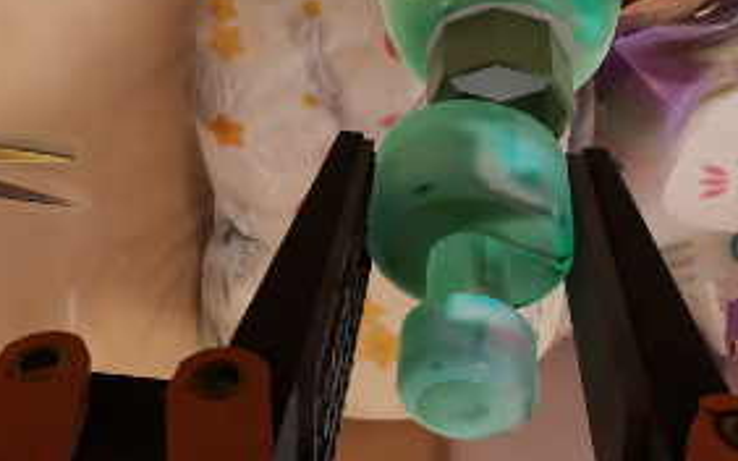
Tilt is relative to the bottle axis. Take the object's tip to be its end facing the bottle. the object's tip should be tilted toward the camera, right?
yes
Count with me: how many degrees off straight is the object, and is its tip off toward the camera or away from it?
4 degrees, away from the camera.
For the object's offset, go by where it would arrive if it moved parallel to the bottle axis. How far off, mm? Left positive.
5.4 mm
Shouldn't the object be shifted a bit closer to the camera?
No
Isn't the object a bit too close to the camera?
Yes
